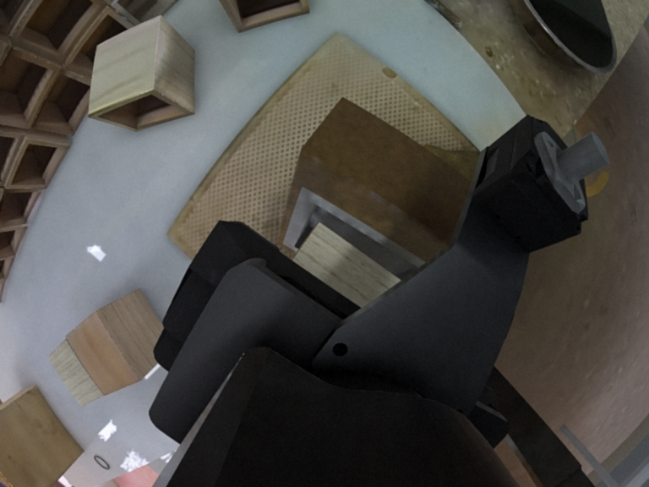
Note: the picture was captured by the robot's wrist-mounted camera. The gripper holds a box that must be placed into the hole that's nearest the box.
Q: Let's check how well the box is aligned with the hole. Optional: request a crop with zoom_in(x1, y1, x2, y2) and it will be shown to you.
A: zoom_in(200, 130, 460, 390)
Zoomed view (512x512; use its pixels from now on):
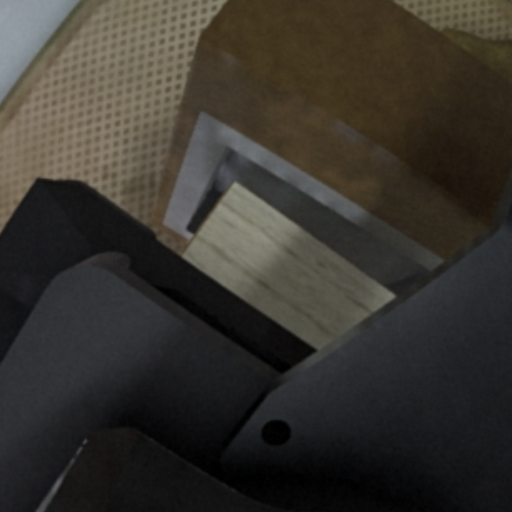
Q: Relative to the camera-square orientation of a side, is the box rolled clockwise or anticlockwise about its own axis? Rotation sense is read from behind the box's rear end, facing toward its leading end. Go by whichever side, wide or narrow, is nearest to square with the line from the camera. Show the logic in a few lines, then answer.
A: Across its leading end, its midline runs from [202, 226] to [396, 361]
Square to the camera, that would run from [199, 236] to [407, 357]
So it's rolled about 12° clockwise
=> clockwise
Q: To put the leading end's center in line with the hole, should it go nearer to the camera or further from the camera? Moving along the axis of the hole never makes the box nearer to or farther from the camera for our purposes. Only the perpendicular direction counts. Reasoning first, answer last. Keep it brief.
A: Leading end at [303, 297], hole at [309, 260]
Gap along the axis ≈ 11.5 mm
Pushed straight in, it lands at [317, 269]
Its miss has a component of 4.0 px further from the camera
Scale that way ≈ 0.99 px/mm
Offset = 4.0 / 0.99 = 4.0 mm
=> nearer
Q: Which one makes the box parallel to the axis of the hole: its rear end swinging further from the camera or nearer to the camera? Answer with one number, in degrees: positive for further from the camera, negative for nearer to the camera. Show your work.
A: If it were straight, the box would be seen about 73° from end-on
It's seen about 69° from end-on
Its rear end leans 73 - 69 = 4° nearer to the camera, so its leading end points further from the camera
=> 4
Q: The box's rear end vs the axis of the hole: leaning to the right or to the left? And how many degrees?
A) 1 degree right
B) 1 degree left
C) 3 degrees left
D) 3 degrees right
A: C
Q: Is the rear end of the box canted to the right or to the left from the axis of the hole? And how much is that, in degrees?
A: 3 degrees left
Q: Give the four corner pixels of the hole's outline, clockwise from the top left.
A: [226, 145], [479, 302], [360, 331], [185, 229]
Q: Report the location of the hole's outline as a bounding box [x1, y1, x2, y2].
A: [185, 145, 479, 331]
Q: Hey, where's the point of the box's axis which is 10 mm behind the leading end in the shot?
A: [289, 321]
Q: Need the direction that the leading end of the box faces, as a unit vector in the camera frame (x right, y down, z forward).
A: [0.51, -0.75, 0.42]
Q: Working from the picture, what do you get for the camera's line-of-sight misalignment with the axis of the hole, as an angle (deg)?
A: 70
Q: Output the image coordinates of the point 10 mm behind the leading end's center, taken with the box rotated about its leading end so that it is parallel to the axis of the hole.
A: [290, 322]
